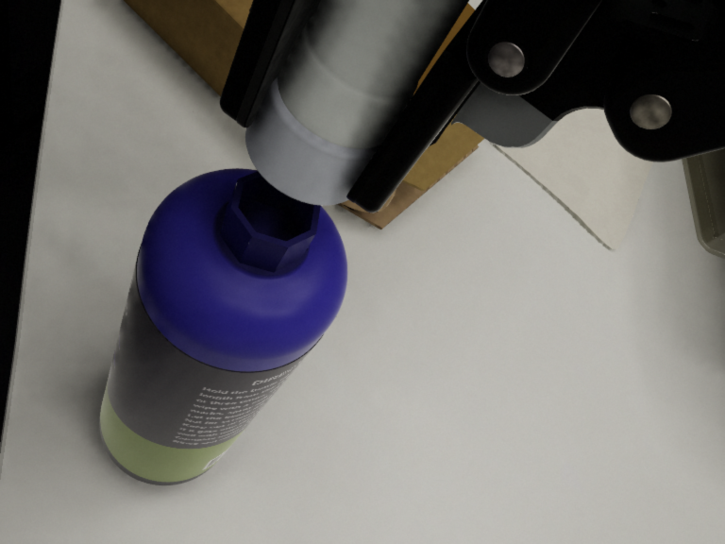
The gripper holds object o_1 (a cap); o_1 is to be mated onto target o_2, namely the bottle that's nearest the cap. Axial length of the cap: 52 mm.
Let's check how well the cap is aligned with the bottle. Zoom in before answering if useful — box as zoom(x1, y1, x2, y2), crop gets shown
zoom(120, 0, 490, 370)
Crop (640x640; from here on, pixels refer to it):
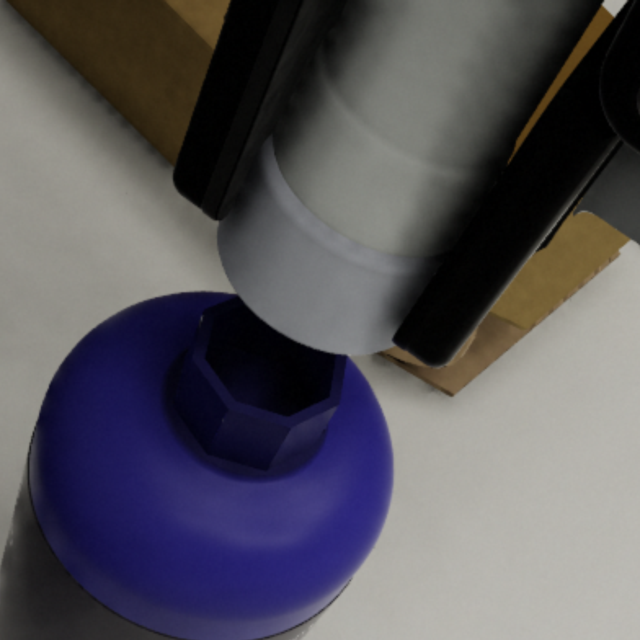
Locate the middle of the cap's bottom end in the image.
(321, 268)
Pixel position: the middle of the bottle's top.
(272, 356)
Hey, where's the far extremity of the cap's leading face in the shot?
(353, 206)
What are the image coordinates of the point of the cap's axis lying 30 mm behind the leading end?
(439, 62)
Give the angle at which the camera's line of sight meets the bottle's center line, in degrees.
38°
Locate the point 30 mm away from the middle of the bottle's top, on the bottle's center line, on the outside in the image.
(355, 193)
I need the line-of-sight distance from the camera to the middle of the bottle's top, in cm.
14.6 cm
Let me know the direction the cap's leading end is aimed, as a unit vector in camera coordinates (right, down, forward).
[-0.43, 0.53, 0.73]
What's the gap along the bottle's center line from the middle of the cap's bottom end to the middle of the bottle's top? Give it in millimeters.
14.7 mm
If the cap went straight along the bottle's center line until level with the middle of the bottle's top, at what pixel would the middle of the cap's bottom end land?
(284, 341)
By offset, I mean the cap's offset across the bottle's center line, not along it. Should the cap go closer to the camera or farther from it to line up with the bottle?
Closer
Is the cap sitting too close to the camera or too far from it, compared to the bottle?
Too far
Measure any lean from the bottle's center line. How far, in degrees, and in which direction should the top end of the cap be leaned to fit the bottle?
2° to the left
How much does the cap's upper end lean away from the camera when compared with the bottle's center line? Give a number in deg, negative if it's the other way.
+5
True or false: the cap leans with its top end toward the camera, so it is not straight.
False
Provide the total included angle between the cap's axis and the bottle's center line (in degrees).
6°
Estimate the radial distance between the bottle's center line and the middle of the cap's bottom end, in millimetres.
3.0 mm
